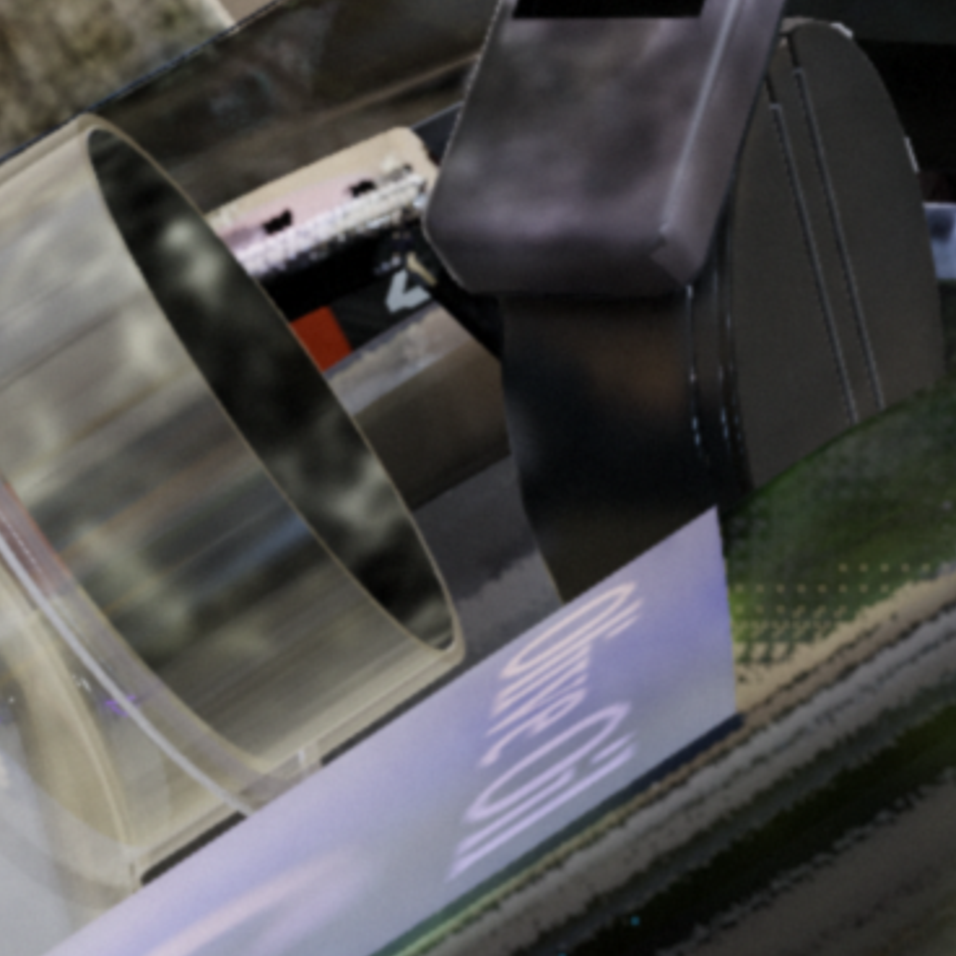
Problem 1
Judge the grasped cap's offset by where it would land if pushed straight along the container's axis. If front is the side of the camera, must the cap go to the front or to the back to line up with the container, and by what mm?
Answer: To the front, 31.1 mm.
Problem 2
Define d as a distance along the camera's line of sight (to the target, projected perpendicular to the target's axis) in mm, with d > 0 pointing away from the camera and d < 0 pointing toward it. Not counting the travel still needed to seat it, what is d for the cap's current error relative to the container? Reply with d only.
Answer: 31.1
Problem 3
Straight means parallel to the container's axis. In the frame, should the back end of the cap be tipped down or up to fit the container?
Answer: up
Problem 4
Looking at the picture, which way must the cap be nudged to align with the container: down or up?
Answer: Up
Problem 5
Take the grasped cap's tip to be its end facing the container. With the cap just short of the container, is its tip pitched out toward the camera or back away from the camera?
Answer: Back away from the camera
